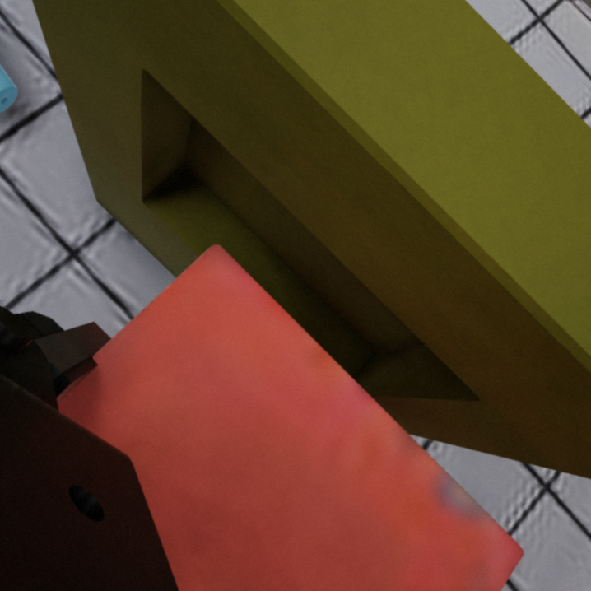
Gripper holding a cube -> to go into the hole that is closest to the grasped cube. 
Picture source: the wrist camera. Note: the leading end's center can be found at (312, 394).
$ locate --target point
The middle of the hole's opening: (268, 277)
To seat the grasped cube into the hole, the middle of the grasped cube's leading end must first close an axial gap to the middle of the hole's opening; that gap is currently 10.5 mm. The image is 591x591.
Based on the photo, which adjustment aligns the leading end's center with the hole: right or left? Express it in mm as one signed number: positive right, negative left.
-23.0
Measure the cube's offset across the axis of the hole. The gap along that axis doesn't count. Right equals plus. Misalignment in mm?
23.0 mm
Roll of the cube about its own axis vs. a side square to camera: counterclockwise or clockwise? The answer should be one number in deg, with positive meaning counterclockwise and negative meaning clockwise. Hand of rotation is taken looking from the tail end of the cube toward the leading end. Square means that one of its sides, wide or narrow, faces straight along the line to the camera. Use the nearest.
-14
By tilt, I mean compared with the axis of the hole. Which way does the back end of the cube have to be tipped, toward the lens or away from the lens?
Away from the lens
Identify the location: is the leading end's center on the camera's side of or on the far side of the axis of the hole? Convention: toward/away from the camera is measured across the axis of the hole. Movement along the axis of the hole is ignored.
Far side
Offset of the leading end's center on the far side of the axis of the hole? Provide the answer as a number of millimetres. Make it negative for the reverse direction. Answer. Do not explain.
7.6
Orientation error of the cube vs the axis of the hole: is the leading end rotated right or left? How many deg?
Right, 1°
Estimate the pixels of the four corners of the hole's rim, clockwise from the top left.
(135, 59), (493, 411), (339, 393), (142, 202)
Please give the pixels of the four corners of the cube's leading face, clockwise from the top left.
(215, 232), (539, 562), (364, 482), (179, 295)
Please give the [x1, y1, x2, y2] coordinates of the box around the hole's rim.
[135, 59, 493, 411]
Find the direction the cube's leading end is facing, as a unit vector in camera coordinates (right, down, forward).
[0.67, -0.68, 0.29]
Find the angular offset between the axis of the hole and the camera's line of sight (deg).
75°
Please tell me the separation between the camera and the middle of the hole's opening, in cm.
11.7 cm
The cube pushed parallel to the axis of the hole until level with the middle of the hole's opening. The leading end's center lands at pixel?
(343, 357)
